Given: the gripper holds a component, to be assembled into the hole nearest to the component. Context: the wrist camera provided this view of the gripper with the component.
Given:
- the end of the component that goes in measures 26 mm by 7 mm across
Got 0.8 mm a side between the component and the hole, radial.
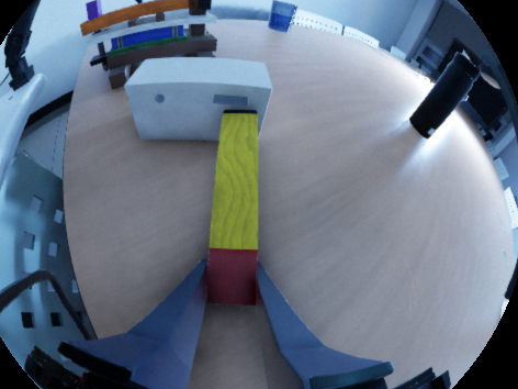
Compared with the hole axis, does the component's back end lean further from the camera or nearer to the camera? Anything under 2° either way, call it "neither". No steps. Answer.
further
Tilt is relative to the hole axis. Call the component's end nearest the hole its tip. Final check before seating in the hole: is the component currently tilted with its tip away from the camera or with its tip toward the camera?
It is tilted with its tip 11.0° toward the camera.
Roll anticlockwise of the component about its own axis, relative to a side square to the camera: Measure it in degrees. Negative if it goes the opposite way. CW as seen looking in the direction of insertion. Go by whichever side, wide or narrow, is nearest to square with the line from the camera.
+2.8
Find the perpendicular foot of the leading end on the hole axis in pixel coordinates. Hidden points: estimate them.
(231, 103)
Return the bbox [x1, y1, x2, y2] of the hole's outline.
[212, 94, 250, 106]
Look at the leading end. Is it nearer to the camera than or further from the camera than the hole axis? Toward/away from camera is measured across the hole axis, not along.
further
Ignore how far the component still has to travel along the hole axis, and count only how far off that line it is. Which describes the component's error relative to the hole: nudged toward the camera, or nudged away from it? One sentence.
It's nudged away from the camera.
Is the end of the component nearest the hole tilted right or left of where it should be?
right
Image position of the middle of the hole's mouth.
(231, 100)
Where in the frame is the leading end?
(240, 109)
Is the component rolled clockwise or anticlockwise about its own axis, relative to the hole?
anticlockwise
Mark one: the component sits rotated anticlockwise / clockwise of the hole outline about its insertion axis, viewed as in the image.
anticlockwise
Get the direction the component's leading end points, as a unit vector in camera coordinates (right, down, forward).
[0.03, -0.95, 0.33]
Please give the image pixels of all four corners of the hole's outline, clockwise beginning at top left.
(213, 94), (250, 97), (248, 106), (212, 103)
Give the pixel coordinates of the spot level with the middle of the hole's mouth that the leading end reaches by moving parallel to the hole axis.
(240, 106)
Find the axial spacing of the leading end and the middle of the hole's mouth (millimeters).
5.0
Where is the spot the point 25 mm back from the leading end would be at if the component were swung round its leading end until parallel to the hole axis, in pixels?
(241, 131)
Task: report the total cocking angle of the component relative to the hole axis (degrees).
11.6
